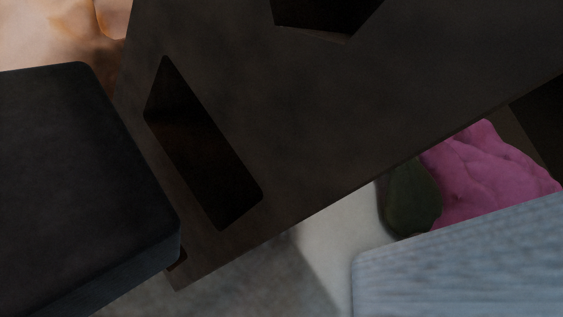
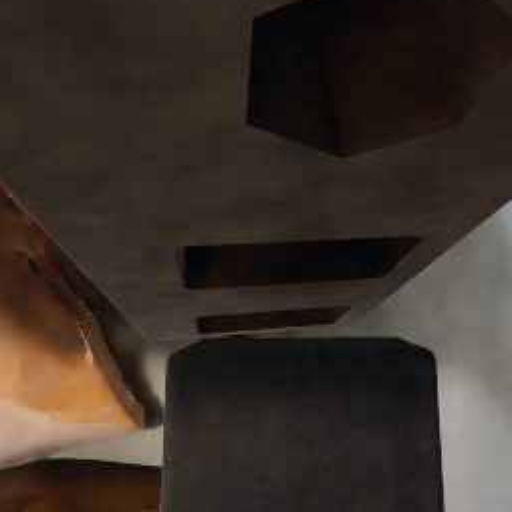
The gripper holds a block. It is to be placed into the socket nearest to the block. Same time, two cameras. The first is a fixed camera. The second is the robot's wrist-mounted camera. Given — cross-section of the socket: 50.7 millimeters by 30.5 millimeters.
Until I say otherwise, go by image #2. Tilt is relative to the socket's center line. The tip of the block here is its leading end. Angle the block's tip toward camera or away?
away

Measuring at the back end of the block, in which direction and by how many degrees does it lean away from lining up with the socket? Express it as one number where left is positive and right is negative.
+6°

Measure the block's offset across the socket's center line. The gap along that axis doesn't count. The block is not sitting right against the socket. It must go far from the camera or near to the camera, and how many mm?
Far from the camera, by 1.5 mm.

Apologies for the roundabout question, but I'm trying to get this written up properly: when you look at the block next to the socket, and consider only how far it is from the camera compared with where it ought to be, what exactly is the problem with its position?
It's too close to the camera

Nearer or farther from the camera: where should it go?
farther
